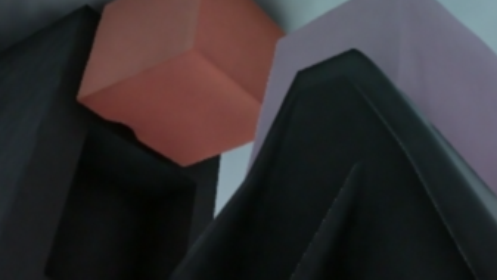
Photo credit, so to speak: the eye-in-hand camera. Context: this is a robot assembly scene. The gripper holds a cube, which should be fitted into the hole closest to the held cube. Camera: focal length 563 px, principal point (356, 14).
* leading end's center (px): (323, 146)
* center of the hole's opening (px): (134, 220)
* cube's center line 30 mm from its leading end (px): (443, 100)
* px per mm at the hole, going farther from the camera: 3.3
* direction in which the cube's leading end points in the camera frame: [-0.73, 0.40, 0.55]
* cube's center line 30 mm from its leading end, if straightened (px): (458, 94)
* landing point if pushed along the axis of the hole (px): (132, 220)
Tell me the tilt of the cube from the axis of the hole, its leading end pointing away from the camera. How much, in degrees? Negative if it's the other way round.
16
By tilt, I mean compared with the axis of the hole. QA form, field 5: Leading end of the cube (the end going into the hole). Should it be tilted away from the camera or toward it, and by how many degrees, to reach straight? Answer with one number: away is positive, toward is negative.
-16°
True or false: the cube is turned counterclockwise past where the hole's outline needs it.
False
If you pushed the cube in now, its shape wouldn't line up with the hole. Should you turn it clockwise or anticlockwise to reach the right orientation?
Turn it anticlockwise.
